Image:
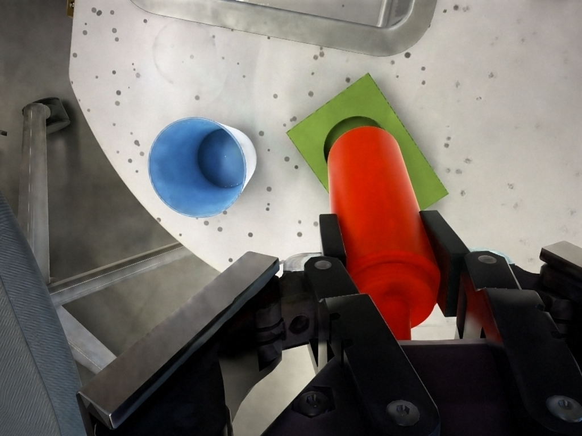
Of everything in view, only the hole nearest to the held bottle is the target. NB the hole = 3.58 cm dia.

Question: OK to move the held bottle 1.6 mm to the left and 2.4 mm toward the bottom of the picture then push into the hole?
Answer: No. That move goes the wrong way. Swing the held bottle's back end 6° to the left and 23° toward the top of the picture, pivoting on its leading end. Move the held bottle 1.6 mm to the left and 2.4 mm toward the top of the picture. Then guide it straight in.
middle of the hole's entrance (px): [356, 149]
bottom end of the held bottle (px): [363, 158]
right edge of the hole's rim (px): [390, 150]
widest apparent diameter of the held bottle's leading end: 73 px
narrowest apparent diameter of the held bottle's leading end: 62 px
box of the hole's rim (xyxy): [323, 116, 390, 182]
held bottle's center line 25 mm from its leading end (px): [372, 185]
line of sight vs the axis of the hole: 4°
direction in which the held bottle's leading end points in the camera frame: [-0.02, -0.57, 0.82]
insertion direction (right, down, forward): [0.09, -0.20, 0.98]

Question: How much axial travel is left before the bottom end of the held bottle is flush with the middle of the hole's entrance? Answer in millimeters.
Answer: Unclear from nearly end-on: about 15 to 41 mm. A side view would help.
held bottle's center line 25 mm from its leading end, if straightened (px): [367, 163]
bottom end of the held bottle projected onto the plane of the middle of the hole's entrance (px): [359, 154]
